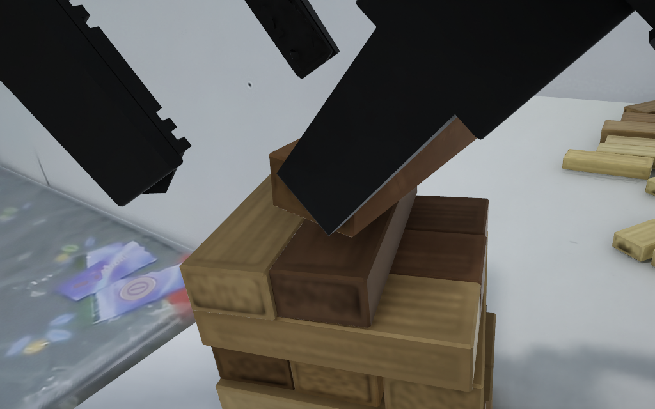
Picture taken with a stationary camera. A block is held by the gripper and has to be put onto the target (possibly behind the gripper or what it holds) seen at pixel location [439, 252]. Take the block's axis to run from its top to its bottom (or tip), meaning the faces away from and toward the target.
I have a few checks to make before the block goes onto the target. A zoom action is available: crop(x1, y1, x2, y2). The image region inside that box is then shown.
crop(200, 59, 550, 409)
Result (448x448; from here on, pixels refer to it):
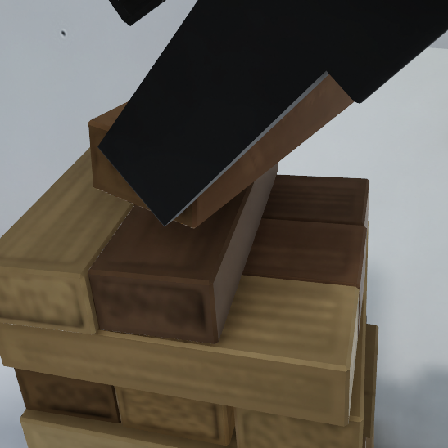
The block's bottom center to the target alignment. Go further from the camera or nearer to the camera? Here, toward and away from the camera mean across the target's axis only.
nearer
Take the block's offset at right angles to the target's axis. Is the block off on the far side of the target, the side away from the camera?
Yes
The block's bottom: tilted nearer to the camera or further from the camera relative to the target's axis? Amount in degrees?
further, 3 deg
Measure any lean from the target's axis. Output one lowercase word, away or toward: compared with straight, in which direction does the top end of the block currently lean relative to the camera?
toward
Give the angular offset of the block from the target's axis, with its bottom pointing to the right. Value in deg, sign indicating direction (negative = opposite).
-6
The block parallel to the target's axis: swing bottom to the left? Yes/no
no
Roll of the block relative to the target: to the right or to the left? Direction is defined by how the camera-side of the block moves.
left
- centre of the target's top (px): (306, 247)
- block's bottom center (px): (244, 137)
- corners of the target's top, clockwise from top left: (261, 216), (366, 223), (361, 285), (240, 274)
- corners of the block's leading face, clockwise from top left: (91, 188), (276, 77), (362, 97), (194, 231)
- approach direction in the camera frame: [0.11, 0.89, 0.45]
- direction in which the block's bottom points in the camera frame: [0.01, 0.86, 0.51]
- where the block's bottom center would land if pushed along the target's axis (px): (250, 230)
